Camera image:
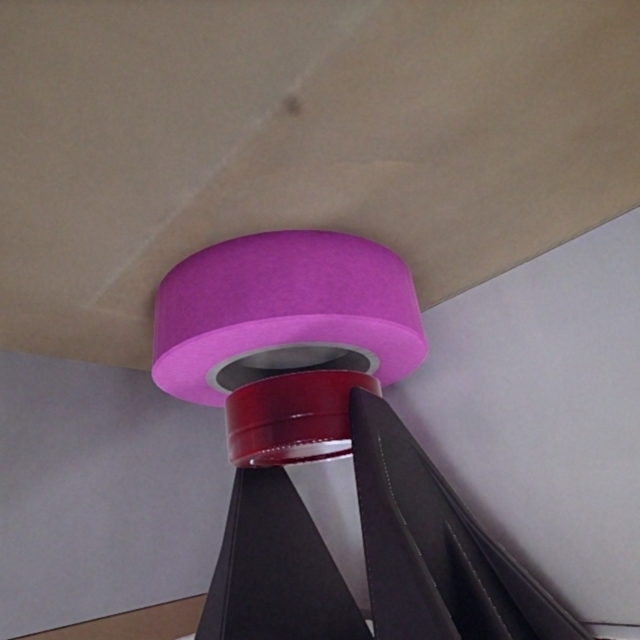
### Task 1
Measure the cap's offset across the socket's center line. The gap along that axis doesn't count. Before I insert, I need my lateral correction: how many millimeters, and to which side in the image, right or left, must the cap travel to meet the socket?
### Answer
2 mm, left
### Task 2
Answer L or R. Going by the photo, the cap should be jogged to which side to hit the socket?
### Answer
L
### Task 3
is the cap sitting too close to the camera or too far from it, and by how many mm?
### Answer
too close to the camera, 2 mm
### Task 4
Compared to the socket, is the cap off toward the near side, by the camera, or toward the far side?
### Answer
Toward the near side, 2 mm.
